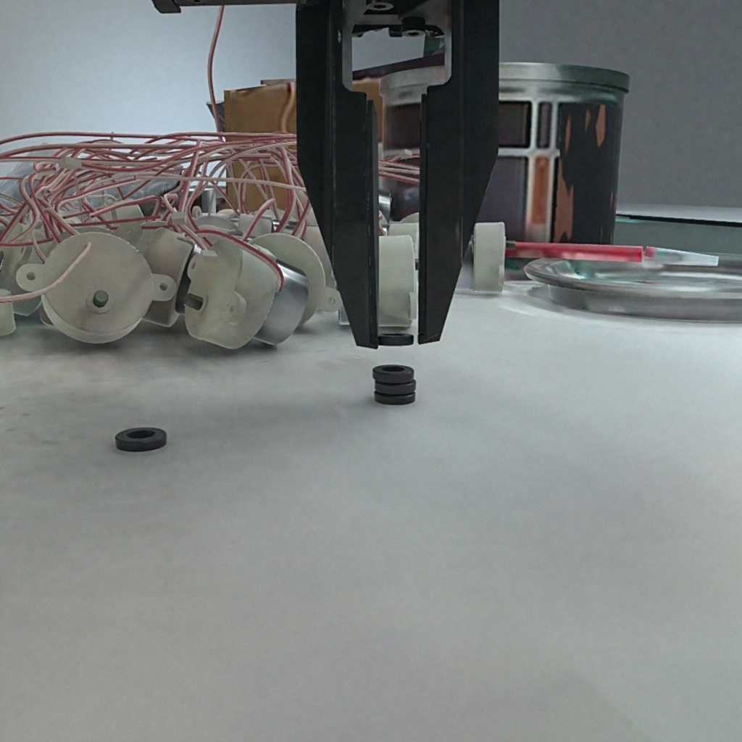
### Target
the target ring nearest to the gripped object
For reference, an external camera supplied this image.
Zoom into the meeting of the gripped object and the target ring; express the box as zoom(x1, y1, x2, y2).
zoom(340, 310, 440, 410)
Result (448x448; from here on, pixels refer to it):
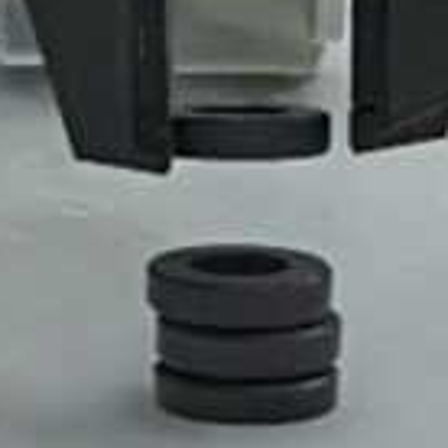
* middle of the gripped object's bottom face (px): (237, 152)
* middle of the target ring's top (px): (239, 263)
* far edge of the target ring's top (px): (239, 242)
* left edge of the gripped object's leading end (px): (143, 151)
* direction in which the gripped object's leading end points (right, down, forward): [-0.01, 0.99, 0.13]
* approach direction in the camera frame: [-0.01, 0.97, 0.23]
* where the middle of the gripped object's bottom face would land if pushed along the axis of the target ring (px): (236, 252)
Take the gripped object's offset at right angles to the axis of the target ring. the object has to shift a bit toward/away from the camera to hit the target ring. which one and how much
toward, 2.5 mm
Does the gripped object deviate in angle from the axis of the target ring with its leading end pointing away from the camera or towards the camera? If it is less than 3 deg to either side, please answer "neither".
towards
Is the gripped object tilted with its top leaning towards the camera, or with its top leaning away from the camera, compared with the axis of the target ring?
away
